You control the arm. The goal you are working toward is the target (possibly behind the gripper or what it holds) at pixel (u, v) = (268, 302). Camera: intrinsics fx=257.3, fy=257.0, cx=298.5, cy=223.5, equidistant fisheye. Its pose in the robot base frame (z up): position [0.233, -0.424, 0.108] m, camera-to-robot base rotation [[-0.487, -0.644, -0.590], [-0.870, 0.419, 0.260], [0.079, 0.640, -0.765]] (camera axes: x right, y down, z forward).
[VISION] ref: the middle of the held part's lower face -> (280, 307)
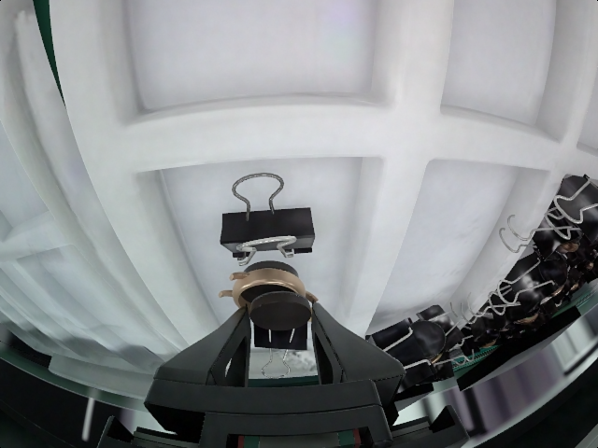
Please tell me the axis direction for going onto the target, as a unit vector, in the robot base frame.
[0.00, 0.00, -1.00]
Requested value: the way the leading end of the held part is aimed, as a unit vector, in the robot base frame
[0.01, -0.01, -1.00]
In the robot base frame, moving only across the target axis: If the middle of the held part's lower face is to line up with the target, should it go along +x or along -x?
+x
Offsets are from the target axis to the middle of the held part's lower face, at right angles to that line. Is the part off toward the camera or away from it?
away
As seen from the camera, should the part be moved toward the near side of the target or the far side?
near
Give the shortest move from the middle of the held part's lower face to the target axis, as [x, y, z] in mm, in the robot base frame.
[7.5, 2.8, 0.0]
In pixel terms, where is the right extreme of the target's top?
(304, 301)
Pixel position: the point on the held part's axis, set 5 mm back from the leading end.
(280, 314)
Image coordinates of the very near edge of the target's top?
(267, 281)
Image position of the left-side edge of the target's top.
(233, 302)
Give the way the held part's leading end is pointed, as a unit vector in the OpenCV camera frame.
[-0.07, -0.65, 0.76]
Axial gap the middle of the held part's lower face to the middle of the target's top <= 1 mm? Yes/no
yes
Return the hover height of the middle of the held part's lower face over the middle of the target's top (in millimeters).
1 mm
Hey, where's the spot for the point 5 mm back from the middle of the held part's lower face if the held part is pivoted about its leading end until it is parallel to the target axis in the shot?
(280, 314)
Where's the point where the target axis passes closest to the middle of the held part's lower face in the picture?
(268, 303)
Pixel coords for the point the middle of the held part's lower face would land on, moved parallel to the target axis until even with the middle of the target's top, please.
(280, 306)
